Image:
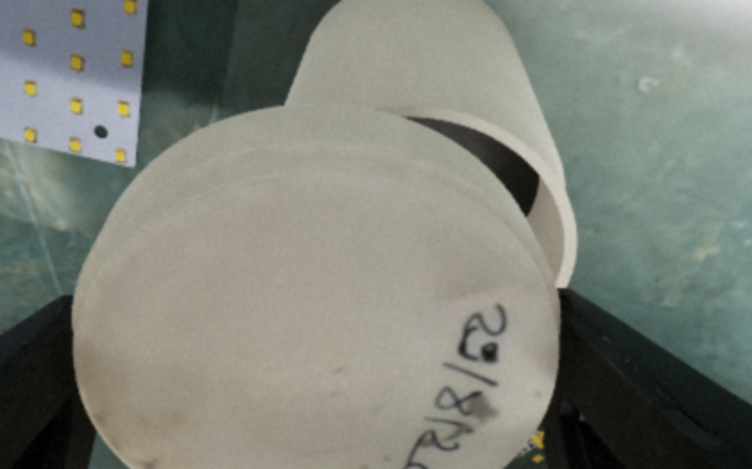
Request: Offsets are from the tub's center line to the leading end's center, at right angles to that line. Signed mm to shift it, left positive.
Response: -13.4 mm
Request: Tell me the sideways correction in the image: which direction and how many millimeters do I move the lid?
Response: Right, 13.4 mm
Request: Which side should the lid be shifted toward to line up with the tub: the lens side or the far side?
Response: the far side
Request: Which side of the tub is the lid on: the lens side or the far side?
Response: the lens side
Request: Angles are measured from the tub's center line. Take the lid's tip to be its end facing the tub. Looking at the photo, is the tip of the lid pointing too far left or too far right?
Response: It's pointing too far left.
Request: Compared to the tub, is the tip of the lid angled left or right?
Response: Left.
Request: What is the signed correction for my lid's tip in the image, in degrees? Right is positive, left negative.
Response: 7°
